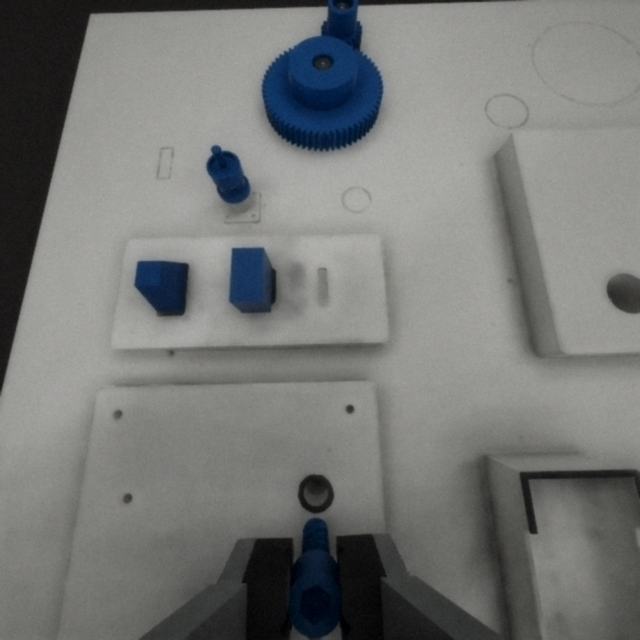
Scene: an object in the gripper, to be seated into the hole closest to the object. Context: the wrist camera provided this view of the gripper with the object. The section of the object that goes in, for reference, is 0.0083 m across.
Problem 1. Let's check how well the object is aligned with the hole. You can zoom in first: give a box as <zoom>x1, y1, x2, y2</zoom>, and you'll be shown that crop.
<zoom>220, 440, 420, 640</zoom>
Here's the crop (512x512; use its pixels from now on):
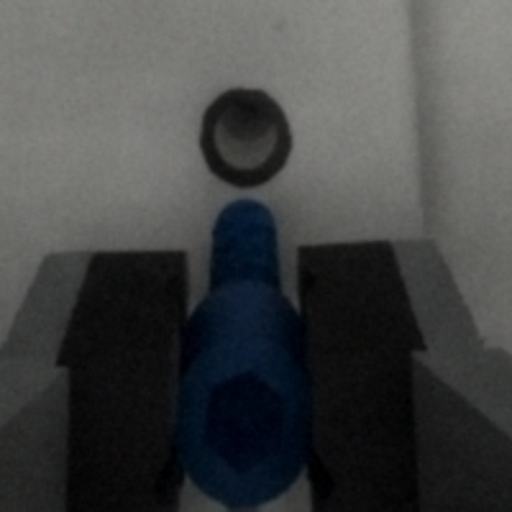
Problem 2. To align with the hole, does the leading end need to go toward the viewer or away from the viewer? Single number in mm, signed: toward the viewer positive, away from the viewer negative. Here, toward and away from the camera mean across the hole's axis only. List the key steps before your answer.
Leading end at (244,232), hole at (245,137)
Gap along the axis ≈ 6.4 mm
Pushed straight in, it lands at (245,205)
Its miss has a component of 68.2 px away from the viewer
Scale that way ≈ 8.07 px/mm
Offset = 68.2 / 8.07 = 8.5 mm
Answer: 8.5
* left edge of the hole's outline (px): (214,135)
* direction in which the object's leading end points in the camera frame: [-0.01, 0.21, 0.98]
